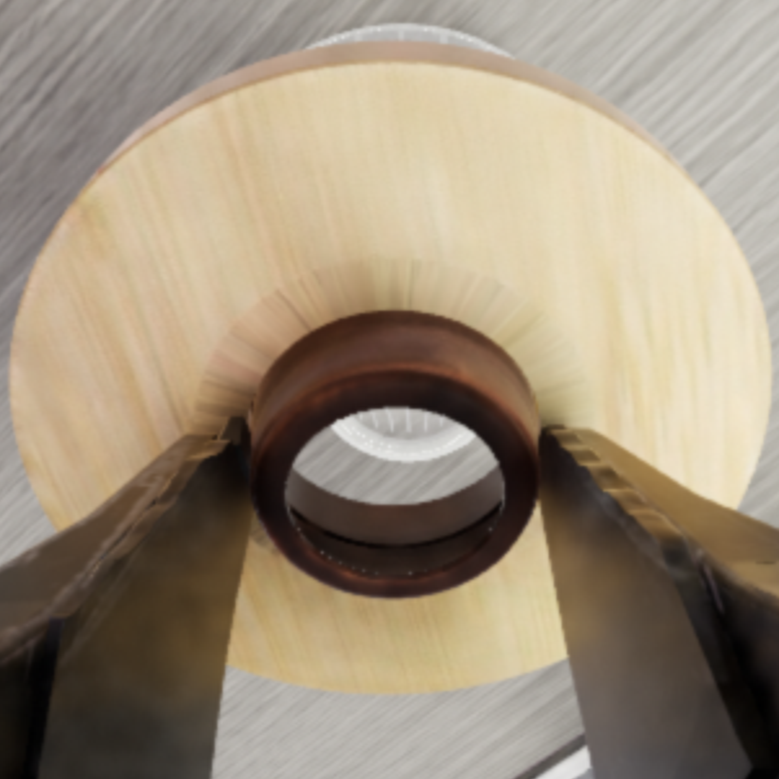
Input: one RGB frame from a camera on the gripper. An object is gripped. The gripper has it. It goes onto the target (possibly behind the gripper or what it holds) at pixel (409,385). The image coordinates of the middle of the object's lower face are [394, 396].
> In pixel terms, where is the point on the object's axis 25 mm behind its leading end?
[395, 489]
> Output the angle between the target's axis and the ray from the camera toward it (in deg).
30 degrees
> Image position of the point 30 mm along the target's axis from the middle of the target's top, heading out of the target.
[413, 488]
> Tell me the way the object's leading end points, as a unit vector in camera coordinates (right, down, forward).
[-0.03, -0.48, 0.88]
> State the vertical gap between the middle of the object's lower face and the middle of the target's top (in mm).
4 mm
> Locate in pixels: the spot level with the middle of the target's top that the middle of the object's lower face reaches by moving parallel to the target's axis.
[394, 385]
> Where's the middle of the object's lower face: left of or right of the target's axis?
Left
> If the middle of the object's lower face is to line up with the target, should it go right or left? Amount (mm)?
Right, 3 mm
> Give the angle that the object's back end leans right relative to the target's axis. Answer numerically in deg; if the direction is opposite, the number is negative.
0
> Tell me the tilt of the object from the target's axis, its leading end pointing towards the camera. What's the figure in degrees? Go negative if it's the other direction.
2
